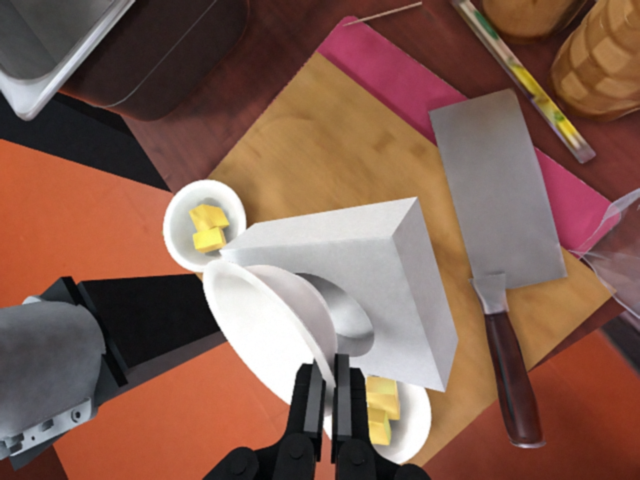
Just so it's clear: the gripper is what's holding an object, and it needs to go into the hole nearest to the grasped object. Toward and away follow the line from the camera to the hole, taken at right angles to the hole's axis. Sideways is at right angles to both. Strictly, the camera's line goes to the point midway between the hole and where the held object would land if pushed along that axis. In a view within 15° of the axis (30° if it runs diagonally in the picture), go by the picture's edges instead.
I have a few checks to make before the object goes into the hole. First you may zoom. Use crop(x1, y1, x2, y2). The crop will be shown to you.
crop(190, 130, 480, 420)
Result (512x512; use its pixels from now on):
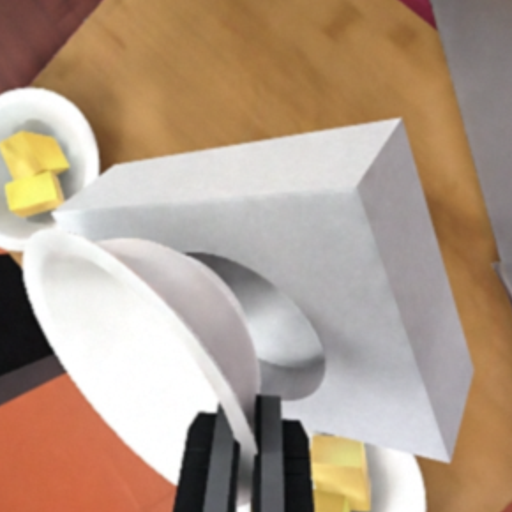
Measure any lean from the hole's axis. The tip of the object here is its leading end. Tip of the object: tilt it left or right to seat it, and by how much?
Left by 8°
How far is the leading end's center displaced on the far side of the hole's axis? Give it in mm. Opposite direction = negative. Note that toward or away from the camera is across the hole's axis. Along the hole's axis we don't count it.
-19.3
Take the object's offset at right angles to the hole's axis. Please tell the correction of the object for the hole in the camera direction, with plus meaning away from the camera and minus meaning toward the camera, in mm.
+19.3 mm
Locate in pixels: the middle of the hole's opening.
(233, 330)
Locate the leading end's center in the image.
(201, 305)
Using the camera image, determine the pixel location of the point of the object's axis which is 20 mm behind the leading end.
(157, 344)
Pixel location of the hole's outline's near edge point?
(272, 283)
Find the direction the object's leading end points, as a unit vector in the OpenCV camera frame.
[0.63, -0.46, 0.62]
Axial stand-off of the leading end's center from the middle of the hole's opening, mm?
12.3 mm
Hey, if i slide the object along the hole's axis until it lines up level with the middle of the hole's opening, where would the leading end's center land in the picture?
(220, 281)
